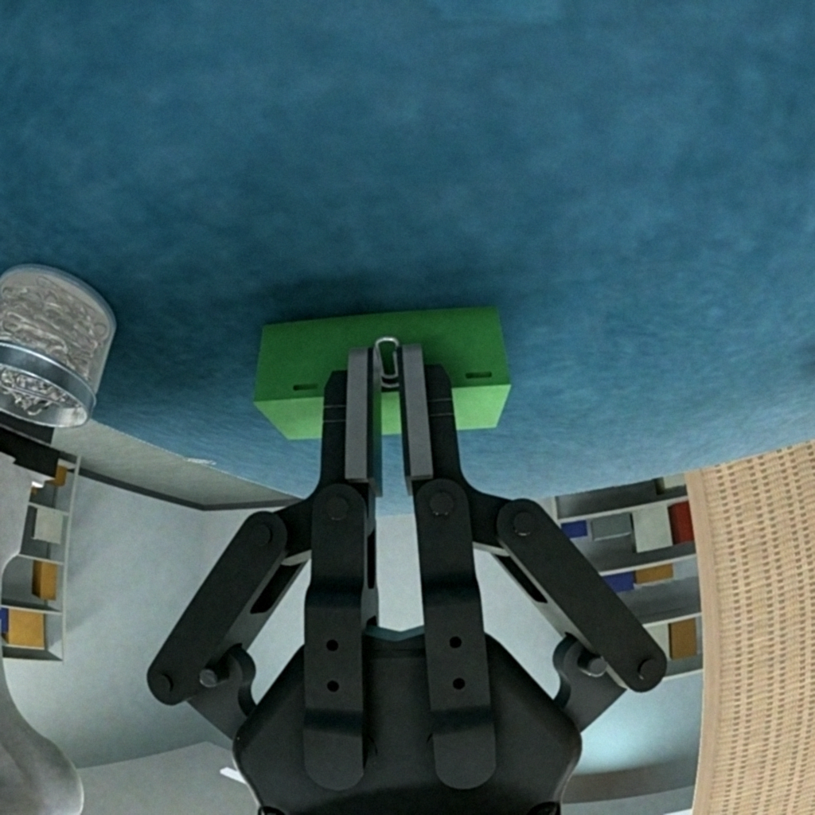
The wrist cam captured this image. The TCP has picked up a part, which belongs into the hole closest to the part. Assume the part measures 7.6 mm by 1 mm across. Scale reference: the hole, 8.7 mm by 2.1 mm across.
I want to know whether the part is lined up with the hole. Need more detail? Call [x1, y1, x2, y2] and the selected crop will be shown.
[370, 340, 470, 440]
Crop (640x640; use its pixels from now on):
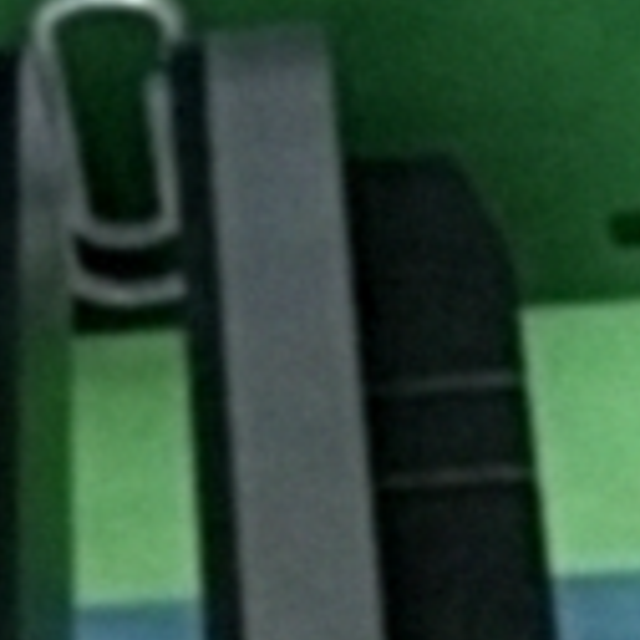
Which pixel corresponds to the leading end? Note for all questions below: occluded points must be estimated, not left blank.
(139, 296)
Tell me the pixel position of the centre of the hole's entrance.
(131, 260)
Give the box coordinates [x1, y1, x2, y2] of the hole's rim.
[46, 236, 217, 285]
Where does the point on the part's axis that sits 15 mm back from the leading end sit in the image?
(115, 151)
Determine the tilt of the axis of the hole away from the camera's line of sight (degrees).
28°
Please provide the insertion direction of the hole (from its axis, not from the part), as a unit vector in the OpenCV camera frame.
[0.06, 0.39, 0.92]
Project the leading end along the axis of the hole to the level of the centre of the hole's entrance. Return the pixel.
(140, 298)
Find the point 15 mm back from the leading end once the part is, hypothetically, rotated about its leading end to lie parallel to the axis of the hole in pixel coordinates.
(108, 151)
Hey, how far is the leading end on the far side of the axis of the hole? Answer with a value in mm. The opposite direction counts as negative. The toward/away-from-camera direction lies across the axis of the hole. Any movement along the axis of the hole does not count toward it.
-2.2
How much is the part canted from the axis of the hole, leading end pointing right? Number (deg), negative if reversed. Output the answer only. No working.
-1
